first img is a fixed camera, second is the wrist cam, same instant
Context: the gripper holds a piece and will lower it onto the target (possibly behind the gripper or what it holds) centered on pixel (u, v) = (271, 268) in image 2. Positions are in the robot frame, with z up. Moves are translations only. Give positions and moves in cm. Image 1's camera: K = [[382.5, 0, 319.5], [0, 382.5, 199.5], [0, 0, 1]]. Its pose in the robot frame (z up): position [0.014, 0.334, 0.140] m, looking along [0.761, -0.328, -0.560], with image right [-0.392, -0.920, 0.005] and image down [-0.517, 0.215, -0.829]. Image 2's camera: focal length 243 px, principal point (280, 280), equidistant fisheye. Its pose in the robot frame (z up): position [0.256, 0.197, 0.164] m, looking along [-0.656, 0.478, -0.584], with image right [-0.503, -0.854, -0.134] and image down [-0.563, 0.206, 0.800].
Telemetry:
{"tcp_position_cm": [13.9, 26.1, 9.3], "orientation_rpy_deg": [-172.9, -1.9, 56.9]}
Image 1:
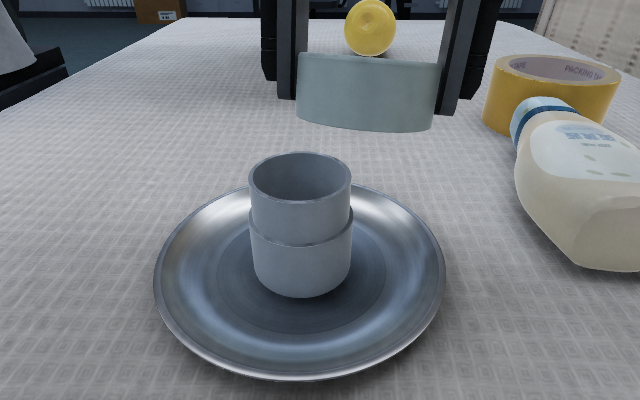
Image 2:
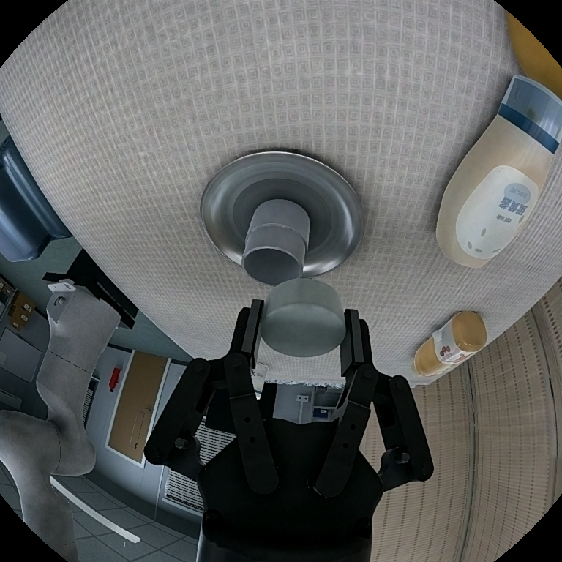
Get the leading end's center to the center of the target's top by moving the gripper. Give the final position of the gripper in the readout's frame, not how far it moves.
[15.5, 28.1, 6.5]
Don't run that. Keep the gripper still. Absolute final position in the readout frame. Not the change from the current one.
[13.9, 26.1, 9.3]
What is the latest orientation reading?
[-172.9, -1.9, 56.9]
